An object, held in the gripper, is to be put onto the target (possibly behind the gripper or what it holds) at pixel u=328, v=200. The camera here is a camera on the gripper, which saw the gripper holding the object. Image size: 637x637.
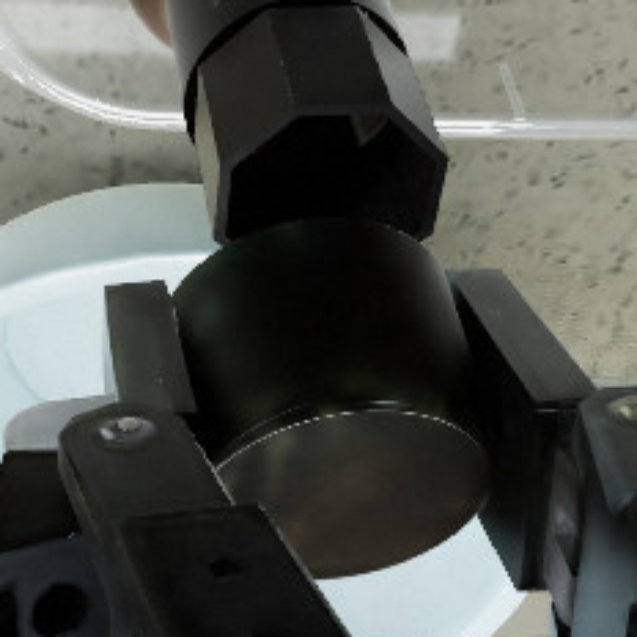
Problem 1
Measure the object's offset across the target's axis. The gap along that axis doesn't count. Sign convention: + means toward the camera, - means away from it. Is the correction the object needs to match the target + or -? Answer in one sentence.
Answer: The correction is +.
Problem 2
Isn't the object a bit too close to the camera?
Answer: No
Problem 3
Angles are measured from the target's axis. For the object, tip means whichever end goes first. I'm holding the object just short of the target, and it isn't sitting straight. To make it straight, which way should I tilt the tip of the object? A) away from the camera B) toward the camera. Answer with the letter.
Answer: A
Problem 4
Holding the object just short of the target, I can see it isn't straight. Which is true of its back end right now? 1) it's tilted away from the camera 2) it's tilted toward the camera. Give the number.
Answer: 1
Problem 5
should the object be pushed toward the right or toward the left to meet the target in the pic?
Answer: toward the right
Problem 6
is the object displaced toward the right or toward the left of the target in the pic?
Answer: toward the left
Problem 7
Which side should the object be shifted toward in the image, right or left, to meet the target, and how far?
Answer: Right, 6.5 mm
